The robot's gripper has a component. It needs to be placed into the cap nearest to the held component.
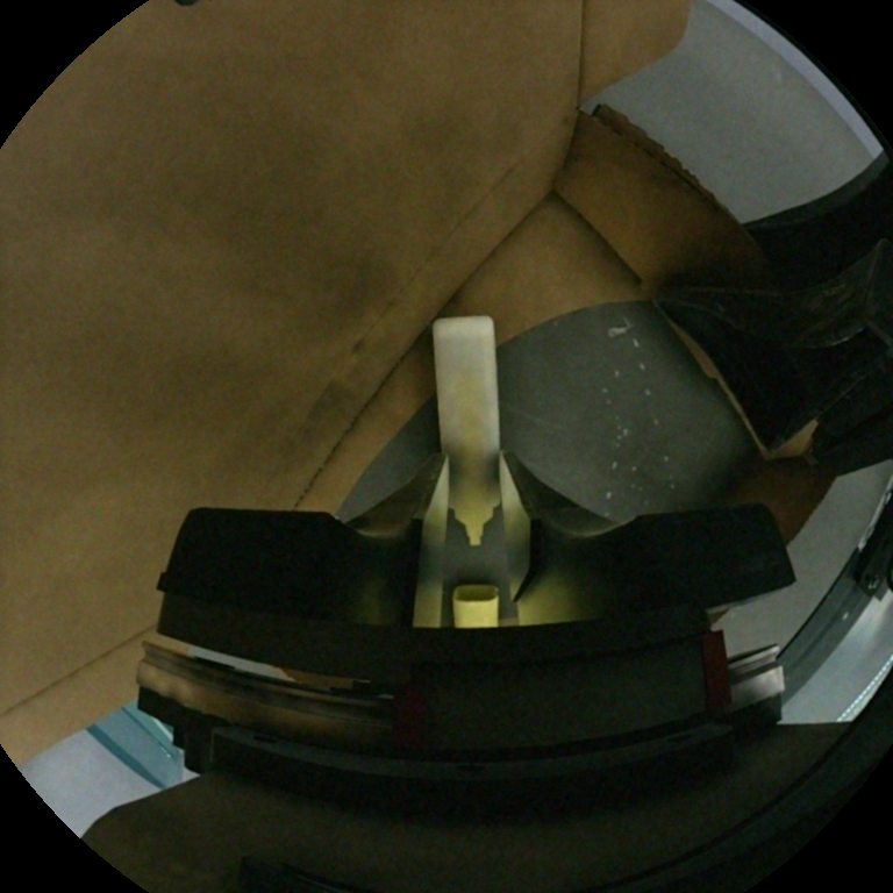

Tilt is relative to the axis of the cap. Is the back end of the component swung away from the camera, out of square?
No
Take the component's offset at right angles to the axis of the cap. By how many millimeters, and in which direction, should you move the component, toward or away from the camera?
9 mm away from the camera
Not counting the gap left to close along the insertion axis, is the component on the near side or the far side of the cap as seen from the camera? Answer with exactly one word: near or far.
near
